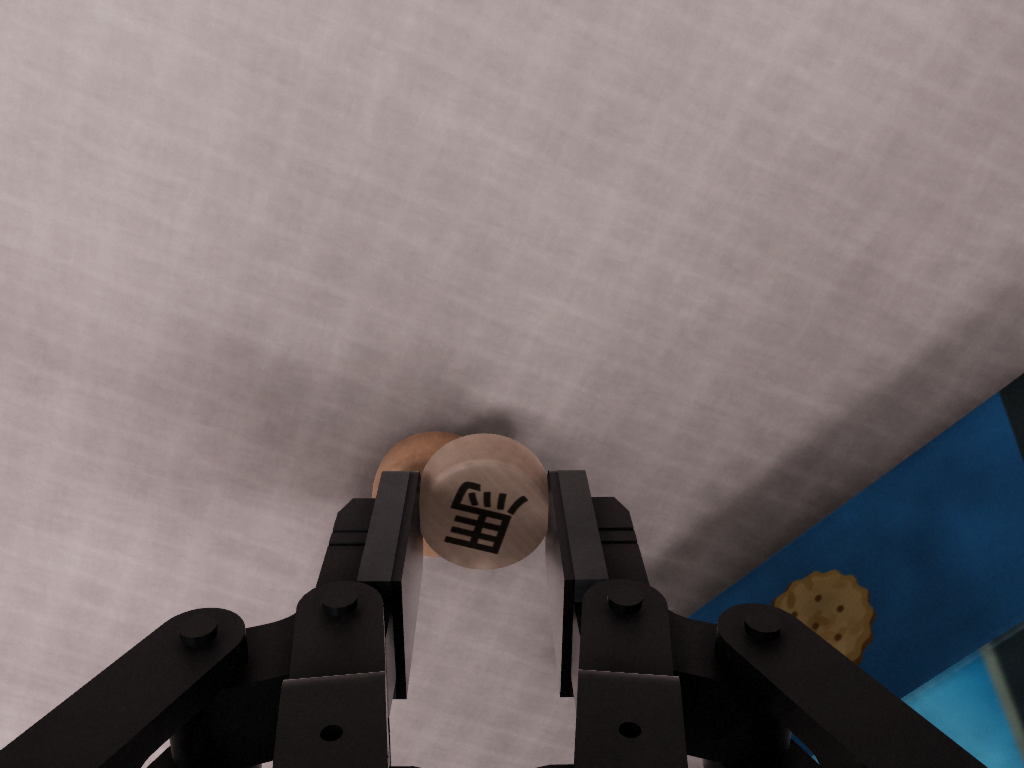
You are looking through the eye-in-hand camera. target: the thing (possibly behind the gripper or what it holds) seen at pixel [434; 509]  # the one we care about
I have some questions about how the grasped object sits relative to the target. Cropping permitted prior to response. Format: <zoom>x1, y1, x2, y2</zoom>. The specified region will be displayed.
<zoom>320, 320, 680, 680</zoom>
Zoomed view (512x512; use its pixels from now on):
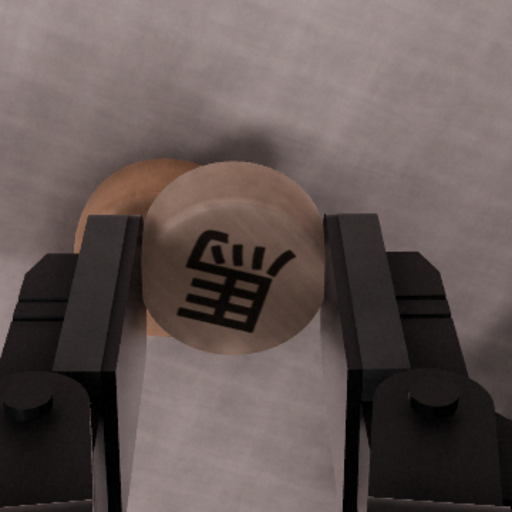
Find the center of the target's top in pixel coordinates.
(163, 269)
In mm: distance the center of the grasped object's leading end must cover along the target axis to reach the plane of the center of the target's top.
3 mm
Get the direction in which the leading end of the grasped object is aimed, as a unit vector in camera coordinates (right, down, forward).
[-0.03, -0.46, 0.89]
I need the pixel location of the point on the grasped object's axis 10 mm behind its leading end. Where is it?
(233, 279)
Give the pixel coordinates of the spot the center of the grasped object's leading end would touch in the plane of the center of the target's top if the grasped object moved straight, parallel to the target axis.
(233, 224)
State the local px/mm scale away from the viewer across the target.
5.9
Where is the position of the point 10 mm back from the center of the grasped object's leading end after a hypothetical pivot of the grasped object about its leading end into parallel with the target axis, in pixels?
(233, 280)
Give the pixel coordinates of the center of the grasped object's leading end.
(233, 236)
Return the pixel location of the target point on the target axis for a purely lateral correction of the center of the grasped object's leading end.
(162, 282)
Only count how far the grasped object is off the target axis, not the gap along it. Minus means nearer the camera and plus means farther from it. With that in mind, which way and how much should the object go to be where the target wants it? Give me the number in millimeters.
+8 mm
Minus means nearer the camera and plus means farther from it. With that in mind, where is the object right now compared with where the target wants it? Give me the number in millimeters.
-8 mm
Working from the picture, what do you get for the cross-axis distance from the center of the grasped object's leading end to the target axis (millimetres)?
12 mm
